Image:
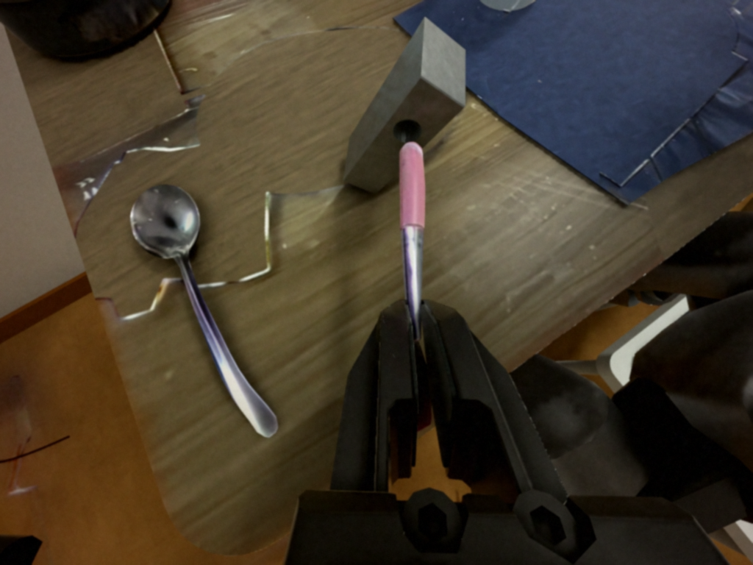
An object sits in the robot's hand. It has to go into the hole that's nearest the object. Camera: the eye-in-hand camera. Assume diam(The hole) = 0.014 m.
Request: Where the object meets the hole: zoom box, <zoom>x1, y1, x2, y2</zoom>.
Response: <zoom>320, 60, 490, 230</zoom>
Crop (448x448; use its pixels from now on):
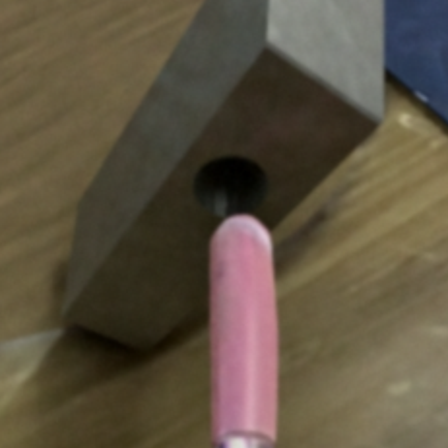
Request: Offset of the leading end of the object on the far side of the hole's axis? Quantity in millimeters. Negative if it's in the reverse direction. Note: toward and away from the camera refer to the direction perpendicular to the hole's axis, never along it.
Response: -4.2
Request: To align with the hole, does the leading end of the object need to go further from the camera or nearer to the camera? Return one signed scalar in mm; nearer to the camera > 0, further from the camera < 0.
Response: -4.2
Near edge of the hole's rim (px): (232, 155)
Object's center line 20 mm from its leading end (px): (241, 322)
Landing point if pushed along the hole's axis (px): (243, 169)
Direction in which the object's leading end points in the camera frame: [0.03, -0.95, 0.30]
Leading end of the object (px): (239, 226)
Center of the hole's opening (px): (230, 187)
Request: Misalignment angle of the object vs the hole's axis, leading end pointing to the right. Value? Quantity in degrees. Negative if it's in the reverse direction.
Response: -4
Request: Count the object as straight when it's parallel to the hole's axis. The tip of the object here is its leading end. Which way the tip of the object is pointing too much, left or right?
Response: It points too much to the left.
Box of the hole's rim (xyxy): [193, 155, 268, 216]
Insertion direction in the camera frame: [0.09, -0.95, 0.29]
